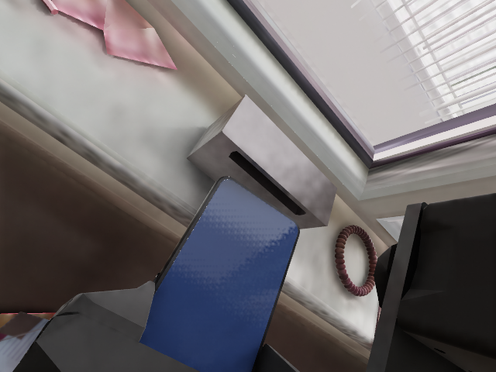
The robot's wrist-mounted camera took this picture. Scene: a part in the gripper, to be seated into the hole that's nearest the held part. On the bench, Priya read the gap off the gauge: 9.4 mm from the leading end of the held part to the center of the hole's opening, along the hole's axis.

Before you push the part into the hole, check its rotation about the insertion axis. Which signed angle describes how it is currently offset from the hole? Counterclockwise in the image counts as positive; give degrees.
+12°

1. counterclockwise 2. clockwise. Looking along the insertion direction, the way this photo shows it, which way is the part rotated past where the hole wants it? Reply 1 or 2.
1

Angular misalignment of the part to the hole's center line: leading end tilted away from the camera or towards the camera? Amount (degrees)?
Away, 1°

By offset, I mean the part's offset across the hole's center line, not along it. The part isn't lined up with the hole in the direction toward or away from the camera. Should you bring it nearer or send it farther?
Nearer

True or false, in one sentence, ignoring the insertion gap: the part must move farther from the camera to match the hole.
False, it must not move farther from the camera.
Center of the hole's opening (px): [269, 186]
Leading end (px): [263, 200]
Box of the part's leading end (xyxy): [227, 175, 296, 223]
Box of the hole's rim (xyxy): [229, 151, 304, 214]
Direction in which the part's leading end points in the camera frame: [0.39, -0.76, 0.52]
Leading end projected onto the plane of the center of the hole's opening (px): [267, 190]
